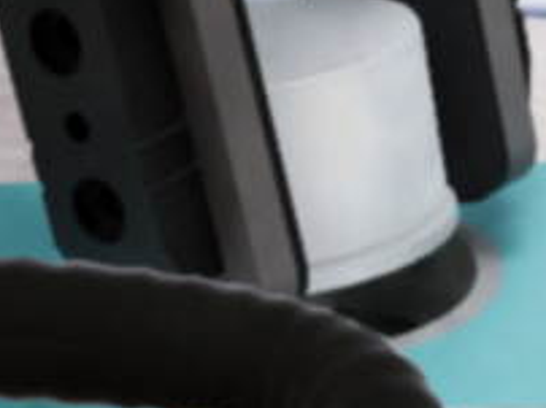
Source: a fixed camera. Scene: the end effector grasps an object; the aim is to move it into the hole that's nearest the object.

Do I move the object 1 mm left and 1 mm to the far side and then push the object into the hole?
No. That move goes the wrong way. Tilt the object's top 7.2° right and 6.8° to the near side, pivoting on its lower end. Shift the object 1 mm right and 1 mm to the far side. Then slide it straight in.
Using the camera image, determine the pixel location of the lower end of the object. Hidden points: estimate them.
x=291, y=241
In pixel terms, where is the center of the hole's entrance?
x=305, y=269
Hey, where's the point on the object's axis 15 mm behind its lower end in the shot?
x=268, y=99
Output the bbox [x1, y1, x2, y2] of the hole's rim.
[134, 199, 476, 348]
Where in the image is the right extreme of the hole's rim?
x=477, y=265
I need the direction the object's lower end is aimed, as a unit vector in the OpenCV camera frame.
[0.16, 0.94, 0.29]
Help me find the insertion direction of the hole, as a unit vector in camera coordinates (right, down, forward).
[0.03, 0.91, 0.41]
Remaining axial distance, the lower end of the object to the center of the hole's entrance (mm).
4 mm
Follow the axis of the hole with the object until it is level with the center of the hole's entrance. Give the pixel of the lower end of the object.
x=292, y=274
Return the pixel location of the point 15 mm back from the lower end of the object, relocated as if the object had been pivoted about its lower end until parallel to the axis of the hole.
x=287, y=103
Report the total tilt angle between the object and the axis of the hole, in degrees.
9.9
